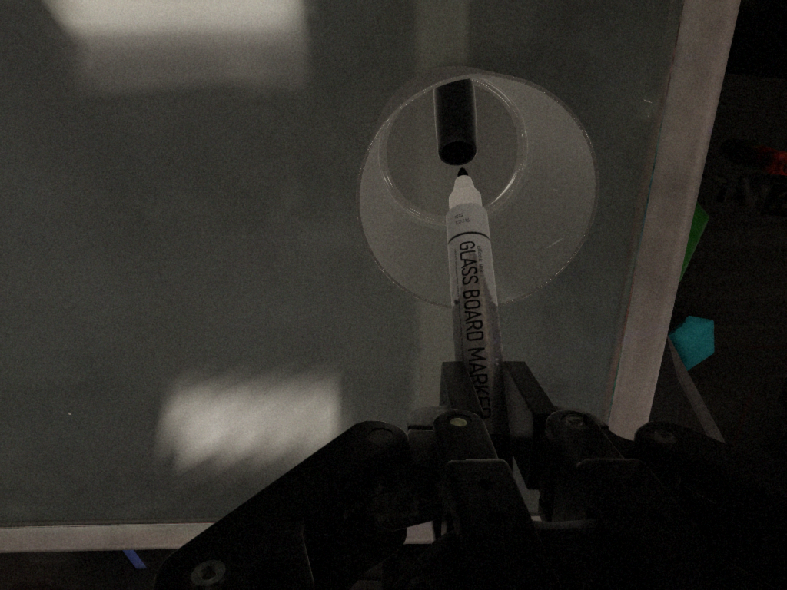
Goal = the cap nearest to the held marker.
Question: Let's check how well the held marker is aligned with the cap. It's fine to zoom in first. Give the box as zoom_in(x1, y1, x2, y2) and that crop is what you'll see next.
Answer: zoom_in(420, 140, 530, 250)
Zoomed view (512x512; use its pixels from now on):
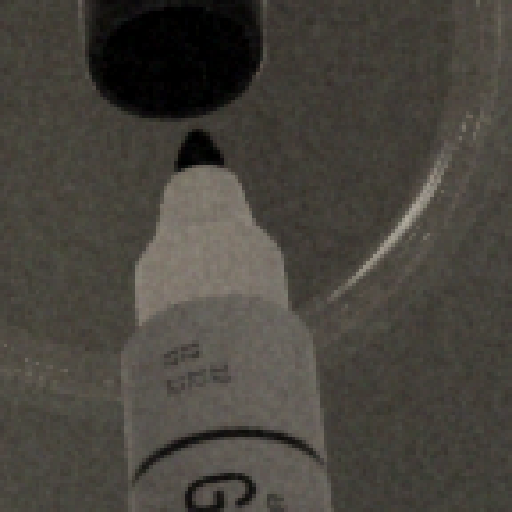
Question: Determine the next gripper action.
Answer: It's lined up and straight, so push it straight in.
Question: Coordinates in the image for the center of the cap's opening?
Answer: (175, 60)
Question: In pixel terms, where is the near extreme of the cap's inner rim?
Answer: (171, 6)
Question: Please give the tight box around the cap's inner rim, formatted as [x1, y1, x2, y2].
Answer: [99, 5, 251, 113]
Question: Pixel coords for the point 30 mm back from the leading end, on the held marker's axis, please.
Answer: (221, 414)
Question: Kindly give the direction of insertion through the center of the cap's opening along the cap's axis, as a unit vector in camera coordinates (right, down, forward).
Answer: [0.01, -0.88, 0.47]
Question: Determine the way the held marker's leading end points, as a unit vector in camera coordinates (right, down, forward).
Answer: [0.00, -0.87, 0.50]
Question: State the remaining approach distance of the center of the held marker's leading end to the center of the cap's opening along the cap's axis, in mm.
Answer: 9.1 mm
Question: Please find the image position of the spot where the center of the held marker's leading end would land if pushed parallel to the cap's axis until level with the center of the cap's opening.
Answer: (191, 54)
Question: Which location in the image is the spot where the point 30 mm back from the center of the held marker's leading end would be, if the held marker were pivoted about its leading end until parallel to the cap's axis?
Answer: (214, 420)
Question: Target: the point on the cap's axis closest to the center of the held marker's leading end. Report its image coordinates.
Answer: (179, 140)
